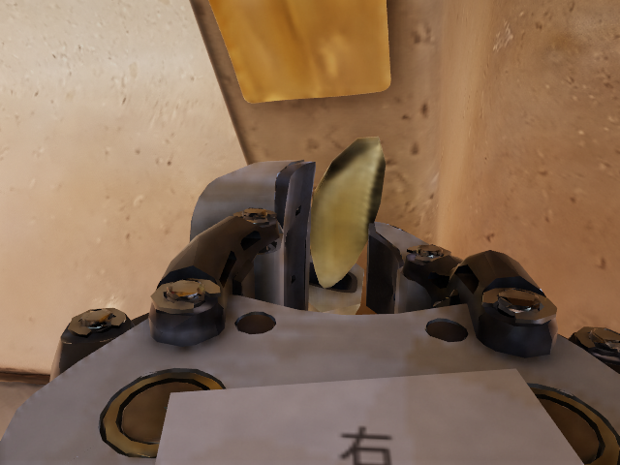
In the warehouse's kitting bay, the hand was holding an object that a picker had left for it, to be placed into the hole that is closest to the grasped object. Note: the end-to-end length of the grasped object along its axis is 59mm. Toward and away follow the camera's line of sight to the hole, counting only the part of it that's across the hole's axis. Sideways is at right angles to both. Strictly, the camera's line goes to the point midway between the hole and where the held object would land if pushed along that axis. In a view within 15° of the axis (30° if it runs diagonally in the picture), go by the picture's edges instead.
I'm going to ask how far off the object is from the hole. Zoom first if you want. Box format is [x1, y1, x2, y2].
[210, 160, 410, 360]
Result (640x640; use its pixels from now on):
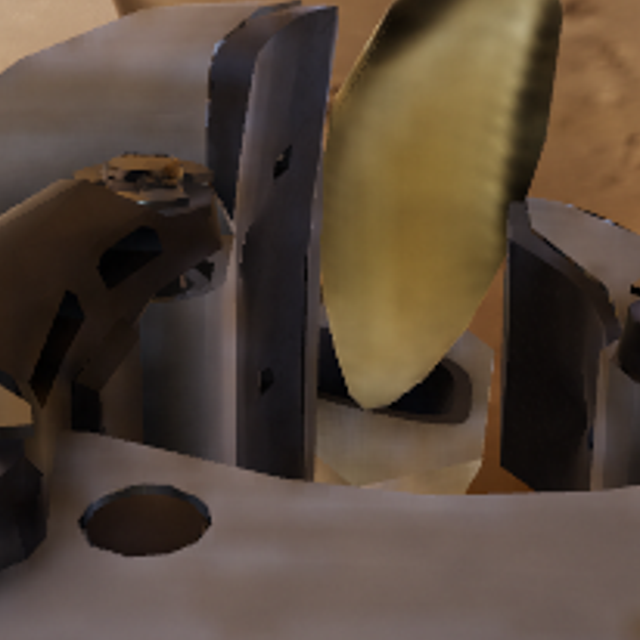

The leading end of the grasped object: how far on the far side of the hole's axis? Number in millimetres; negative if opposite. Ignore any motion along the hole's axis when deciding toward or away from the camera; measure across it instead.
-5.2

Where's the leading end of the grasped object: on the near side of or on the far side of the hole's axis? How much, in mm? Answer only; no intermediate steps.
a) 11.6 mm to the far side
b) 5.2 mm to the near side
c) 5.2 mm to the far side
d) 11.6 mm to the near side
b

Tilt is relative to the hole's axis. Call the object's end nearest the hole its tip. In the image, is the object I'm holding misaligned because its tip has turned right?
Yes

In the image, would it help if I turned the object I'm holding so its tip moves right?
No

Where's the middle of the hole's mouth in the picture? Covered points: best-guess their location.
(375, 373)

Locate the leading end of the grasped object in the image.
(368, 405)

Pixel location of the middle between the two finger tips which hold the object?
(419, 255)

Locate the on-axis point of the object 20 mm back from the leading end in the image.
(406, 272)

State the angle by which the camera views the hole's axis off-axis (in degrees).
36

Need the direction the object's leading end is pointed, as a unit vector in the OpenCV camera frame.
[-0.16, 0.71, 0.69]

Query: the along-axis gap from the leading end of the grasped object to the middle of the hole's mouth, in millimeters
1.6

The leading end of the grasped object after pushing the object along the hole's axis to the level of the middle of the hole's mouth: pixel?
(365, 413)

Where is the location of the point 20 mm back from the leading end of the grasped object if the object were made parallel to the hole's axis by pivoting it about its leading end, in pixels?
(417, 291)
